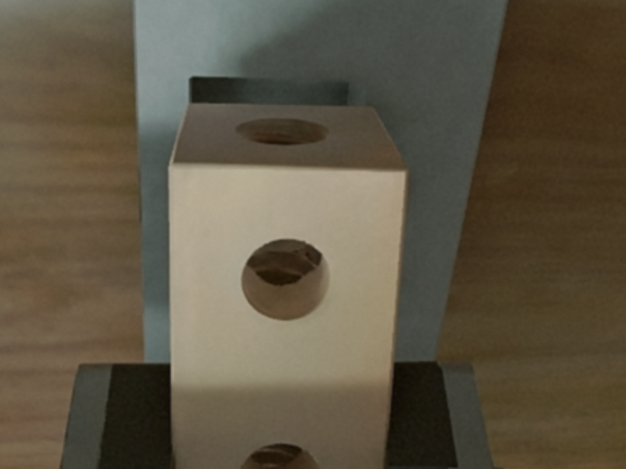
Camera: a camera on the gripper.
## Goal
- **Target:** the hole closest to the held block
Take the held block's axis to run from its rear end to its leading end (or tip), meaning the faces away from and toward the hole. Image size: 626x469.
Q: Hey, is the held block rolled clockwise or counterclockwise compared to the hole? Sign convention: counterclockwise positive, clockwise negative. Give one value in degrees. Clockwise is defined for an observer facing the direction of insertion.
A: 1
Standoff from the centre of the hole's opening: 17.7 mm
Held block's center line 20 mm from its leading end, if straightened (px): (282, 368)
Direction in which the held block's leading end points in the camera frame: [-0.07, -0.30, 0.95]
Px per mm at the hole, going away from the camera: 4.4
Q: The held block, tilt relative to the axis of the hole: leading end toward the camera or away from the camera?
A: Away
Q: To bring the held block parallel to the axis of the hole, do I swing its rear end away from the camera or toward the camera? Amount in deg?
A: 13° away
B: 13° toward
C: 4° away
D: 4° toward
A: A
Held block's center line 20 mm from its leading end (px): (280, 343)
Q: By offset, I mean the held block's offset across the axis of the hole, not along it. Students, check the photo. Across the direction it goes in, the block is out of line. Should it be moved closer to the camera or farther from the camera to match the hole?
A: Farther
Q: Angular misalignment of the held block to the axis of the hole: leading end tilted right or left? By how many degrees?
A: 0°
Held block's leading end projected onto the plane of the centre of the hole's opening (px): (270, 219)
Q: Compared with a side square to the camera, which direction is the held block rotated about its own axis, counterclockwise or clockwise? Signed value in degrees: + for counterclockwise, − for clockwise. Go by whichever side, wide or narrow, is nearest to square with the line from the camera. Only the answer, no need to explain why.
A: -6
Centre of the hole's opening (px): (270, 228)
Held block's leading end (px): (275, 281)
